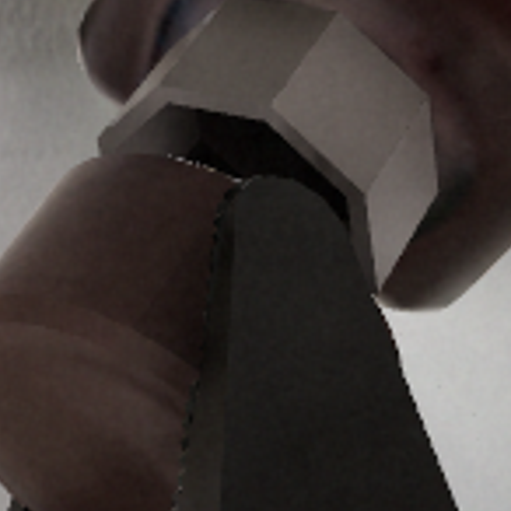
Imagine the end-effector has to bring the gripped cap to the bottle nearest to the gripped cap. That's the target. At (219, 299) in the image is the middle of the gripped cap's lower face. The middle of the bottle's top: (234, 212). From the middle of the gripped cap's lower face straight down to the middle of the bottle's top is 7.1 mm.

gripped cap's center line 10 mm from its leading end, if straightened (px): (152, 398)

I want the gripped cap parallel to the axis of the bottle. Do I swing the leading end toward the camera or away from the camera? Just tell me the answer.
away
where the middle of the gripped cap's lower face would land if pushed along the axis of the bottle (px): (263, 235)
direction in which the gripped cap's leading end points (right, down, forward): [0.54, -0.58, 0.62]
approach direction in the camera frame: [0.52, -0.51, 0.69]
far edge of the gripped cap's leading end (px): (159, 383)

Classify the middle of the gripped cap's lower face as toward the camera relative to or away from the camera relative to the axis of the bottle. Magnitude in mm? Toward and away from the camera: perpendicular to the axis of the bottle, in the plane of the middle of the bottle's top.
0.2 mm away
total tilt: 5.8°
